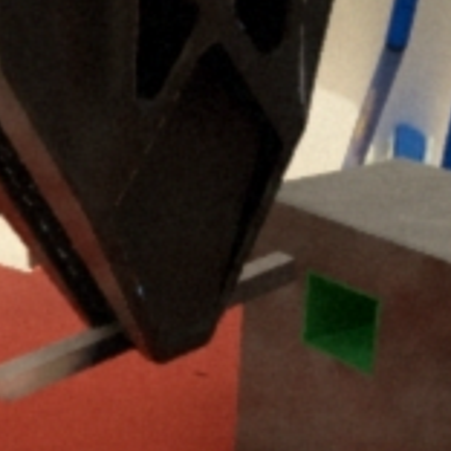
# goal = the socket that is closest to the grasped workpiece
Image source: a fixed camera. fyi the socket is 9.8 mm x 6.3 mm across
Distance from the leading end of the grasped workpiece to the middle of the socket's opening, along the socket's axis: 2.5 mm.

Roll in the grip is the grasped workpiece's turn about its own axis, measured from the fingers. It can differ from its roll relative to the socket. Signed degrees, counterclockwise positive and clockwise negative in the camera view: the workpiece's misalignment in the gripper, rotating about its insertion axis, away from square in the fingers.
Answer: 14°
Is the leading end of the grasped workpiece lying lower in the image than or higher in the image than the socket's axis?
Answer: Higher
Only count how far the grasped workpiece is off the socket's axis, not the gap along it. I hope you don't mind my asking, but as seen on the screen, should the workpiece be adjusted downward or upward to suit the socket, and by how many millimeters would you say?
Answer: Downward, 6 mm
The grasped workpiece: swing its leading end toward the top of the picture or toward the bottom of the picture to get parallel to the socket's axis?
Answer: Down
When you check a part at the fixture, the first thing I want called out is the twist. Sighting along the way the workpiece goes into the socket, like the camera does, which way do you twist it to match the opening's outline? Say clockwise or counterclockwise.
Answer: clockwise
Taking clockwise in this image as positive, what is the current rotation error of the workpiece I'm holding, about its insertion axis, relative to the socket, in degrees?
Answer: -13°
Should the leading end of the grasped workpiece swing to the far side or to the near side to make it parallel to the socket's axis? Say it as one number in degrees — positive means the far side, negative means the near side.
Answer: 4
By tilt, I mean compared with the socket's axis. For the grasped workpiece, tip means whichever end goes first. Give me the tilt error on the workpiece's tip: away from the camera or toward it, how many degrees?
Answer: Toward the camera, 4°
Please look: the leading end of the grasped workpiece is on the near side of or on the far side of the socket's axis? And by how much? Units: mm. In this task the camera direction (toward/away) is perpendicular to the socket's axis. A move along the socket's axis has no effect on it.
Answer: Far side, 2 mm
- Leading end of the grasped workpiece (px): (294, 262)
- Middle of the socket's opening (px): (339, 321)
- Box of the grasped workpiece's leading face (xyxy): [278, 251, 310, 273]
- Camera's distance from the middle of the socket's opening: 13.4 cm
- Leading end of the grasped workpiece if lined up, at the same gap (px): (316, 327)
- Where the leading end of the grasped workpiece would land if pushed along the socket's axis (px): (316, 257)
